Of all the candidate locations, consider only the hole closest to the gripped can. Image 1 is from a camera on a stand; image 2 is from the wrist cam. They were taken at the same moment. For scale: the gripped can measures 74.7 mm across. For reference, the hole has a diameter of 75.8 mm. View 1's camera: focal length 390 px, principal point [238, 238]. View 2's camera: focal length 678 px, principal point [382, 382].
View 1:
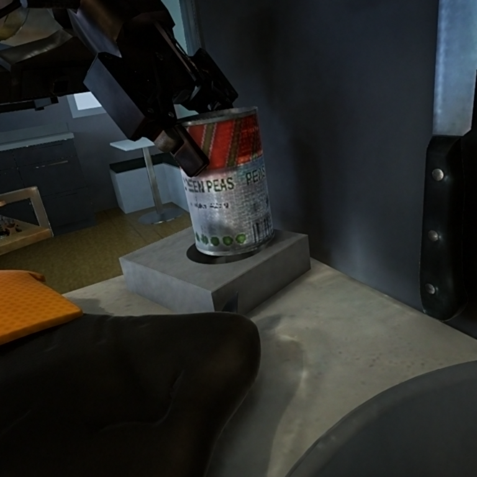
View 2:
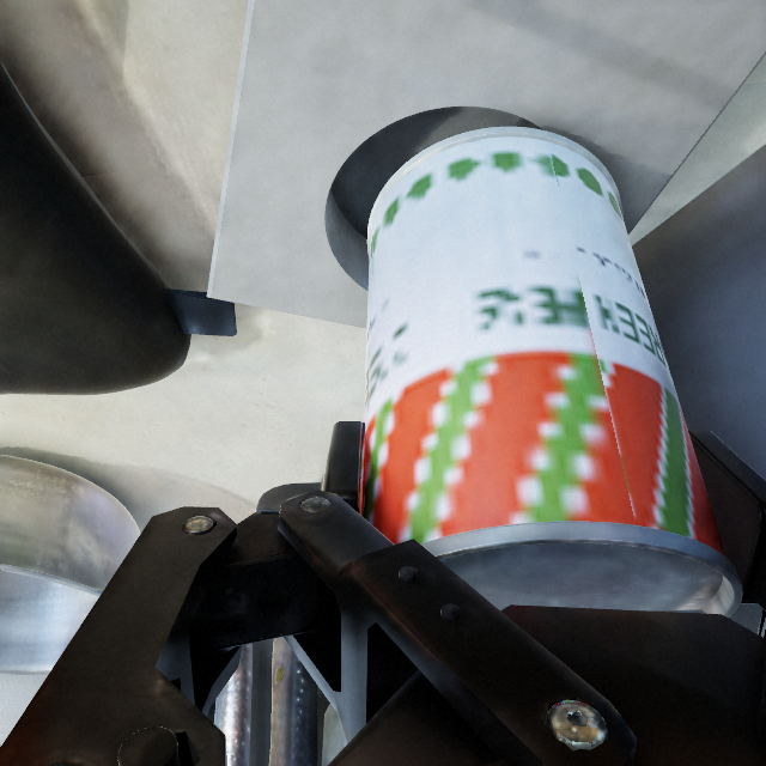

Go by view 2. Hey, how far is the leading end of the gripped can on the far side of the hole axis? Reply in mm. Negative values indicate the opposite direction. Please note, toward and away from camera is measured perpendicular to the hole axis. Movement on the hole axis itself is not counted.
5.4

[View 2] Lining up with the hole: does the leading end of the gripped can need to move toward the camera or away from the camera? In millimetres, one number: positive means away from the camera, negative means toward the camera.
-5.4

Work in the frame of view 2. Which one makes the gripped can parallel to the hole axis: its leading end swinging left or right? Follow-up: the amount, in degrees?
left, 1°
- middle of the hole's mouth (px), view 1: [226, 246]
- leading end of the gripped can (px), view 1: [235, 238]
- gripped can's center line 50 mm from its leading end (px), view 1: [226, 187]
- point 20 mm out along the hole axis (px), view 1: [223, 226]
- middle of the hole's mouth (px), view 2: [451, 224]
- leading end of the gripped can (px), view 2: [491, 238]
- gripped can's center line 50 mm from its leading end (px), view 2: [508, 369]
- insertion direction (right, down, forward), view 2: [-0.01, -0.80, 0.61]
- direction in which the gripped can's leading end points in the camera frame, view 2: [0.01, -0.80, 0.60]
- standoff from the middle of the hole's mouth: 3.1 mm
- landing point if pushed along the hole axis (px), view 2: [490, 231]
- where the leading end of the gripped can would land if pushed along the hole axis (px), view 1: [235, 241]
